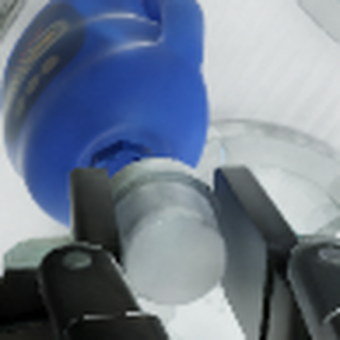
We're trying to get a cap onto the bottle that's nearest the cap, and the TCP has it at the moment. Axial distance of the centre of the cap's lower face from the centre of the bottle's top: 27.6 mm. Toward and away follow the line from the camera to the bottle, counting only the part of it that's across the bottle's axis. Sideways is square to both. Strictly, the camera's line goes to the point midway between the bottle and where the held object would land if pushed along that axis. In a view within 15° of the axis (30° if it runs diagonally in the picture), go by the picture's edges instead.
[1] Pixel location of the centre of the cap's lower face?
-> (154, 212)

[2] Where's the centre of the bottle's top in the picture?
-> (127, 187)

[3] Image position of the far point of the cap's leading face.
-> (174, 263)

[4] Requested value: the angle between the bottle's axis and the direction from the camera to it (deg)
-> 25°

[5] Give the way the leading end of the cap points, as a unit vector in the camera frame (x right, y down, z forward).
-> [0.00, -0.31, 0.95]

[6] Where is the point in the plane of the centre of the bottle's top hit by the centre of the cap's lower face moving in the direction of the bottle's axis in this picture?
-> (133, 162)

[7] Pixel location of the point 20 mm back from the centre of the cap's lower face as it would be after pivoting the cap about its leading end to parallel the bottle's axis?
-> (174, 259)

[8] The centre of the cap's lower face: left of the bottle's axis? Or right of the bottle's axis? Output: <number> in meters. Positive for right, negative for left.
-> 0.0036

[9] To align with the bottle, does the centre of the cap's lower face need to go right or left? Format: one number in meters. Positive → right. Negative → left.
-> -0.0036

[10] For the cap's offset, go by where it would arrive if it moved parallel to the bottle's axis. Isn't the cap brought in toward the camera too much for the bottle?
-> Yes
